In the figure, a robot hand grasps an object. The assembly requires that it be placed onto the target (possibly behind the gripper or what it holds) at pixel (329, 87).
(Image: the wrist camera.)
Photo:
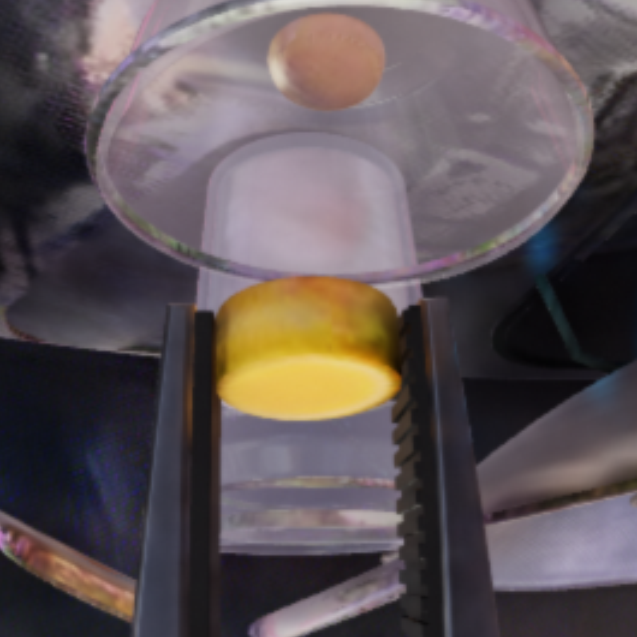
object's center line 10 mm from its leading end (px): (307, 369)
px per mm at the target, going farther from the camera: 3.2
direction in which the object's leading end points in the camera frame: [0.01, -0.77, 0.63]
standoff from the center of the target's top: 4.6 cm
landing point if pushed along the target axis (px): (305, 109)
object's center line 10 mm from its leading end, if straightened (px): (306, 371)
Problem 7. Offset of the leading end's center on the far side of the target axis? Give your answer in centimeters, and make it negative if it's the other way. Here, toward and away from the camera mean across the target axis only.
0.7
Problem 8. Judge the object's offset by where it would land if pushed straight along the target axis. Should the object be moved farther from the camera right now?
No
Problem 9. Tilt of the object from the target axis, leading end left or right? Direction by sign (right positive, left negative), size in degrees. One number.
-1
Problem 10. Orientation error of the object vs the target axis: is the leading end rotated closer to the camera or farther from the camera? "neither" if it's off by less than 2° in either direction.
farther
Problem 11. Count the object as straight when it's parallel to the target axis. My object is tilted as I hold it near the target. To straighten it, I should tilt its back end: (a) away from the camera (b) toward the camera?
a
